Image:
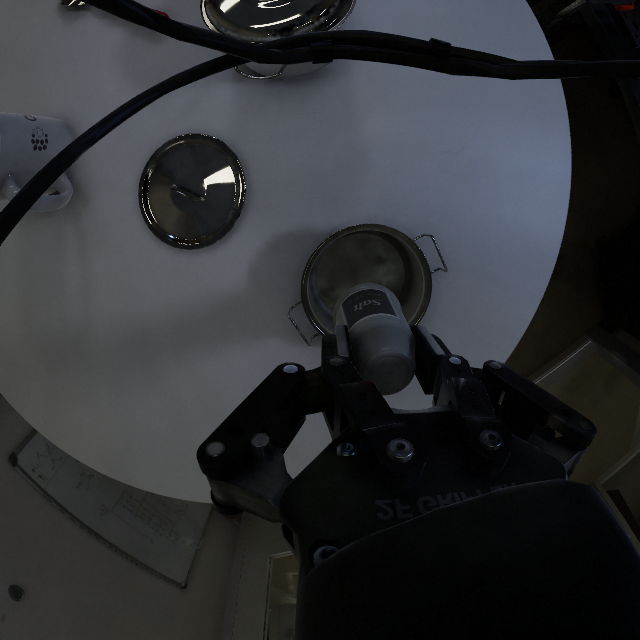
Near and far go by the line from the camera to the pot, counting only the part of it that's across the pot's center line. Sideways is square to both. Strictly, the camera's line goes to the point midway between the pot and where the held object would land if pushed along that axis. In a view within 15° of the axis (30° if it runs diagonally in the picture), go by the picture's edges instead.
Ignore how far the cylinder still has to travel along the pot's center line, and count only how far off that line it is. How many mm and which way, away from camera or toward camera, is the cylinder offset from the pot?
5.4 mm away from the camera.
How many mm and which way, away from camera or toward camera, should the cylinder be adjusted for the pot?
5.4 mm toward the camera.
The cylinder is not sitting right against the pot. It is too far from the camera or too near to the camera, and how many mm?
Too far from the camera, by 5.4 mm.
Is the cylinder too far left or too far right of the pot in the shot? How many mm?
Left, 7.6 mm
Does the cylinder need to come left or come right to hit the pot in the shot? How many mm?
Right, 7.6 mm
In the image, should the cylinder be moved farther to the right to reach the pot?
Yes
